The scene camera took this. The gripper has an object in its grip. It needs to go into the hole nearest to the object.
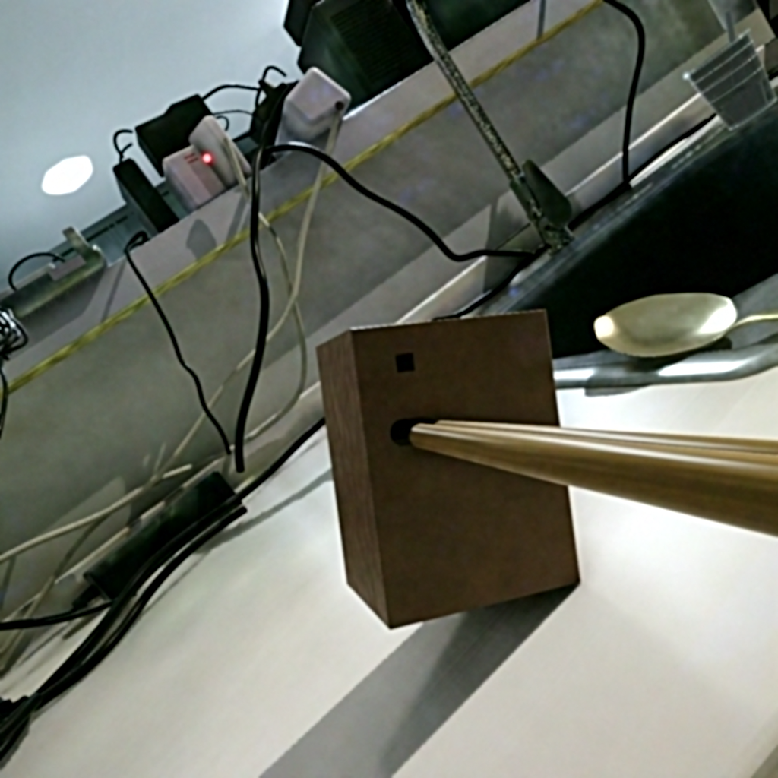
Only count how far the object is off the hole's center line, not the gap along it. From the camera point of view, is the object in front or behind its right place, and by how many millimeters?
Behind, 0.8 mm

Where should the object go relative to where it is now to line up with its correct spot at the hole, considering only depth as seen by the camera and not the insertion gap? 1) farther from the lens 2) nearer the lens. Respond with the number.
2

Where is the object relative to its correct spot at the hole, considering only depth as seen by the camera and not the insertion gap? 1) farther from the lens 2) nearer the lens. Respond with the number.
1
